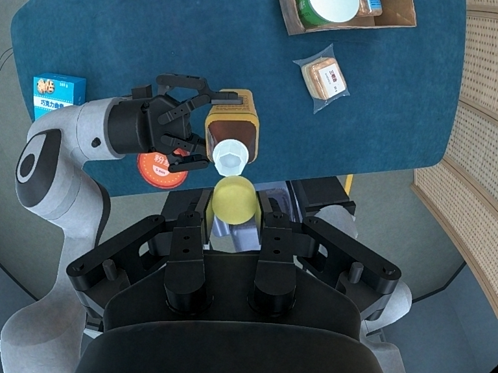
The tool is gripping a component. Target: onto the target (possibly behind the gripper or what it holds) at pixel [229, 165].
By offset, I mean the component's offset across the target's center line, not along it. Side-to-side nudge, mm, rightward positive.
-5 mm
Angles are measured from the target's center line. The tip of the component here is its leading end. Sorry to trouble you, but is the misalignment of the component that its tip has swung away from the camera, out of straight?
Yes
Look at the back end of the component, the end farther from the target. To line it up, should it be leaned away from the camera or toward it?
Away
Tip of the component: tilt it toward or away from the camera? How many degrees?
Toward, 14°
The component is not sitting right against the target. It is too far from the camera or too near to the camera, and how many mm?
Too far from the camera, by 5 mm.
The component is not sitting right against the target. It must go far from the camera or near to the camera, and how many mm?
Near to the camera, by 5 mm.
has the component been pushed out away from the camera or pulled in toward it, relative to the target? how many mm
pushed out away from the camera, 5 mm
